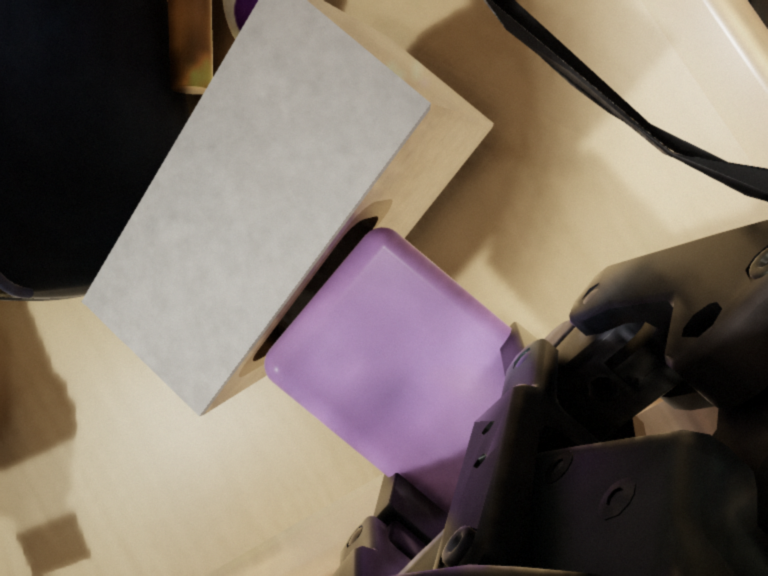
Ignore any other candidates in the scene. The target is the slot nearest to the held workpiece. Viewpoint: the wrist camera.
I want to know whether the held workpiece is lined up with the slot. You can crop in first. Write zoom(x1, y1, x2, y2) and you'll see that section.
zoom(150, 100, 550, 500)
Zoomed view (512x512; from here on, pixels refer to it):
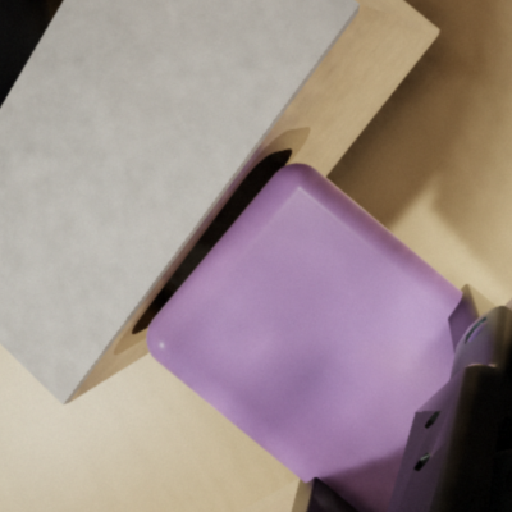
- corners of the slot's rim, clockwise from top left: (261, 155), (299, 146), (171, 314), (122, 341)
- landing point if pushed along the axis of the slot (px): (205, 236)

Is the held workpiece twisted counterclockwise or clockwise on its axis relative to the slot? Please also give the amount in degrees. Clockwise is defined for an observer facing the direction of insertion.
22° clockwise

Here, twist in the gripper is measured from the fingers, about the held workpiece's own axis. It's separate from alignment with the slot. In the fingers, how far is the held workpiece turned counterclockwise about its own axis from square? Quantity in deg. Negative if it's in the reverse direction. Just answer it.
-13
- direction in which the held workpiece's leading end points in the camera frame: [-0.77, -0.64, -0.04]
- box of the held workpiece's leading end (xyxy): [137, 156, 288, 336]
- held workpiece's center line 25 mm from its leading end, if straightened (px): (305, 327)

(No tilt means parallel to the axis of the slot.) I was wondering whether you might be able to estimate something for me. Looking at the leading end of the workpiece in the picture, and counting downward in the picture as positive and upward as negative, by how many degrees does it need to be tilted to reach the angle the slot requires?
-3°

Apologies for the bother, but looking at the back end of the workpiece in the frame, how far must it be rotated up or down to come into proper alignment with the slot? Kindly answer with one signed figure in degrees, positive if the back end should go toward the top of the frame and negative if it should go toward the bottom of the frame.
-3°
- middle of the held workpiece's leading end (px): (215, 245)

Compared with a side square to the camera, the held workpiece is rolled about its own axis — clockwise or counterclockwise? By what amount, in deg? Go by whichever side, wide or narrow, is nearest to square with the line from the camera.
2° counterclockwise

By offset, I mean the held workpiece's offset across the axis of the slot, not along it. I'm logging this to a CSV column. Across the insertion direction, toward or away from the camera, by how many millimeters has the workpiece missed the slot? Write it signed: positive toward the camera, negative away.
9

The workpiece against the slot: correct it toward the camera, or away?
away

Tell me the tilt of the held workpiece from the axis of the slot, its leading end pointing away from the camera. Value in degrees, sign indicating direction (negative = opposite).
-10

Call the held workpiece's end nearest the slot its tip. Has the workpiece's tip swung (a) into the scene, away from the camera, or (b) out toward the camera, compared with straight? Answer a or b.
b
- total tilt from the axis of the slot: 10°
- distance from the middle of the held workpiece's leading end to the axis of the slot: 9 mm
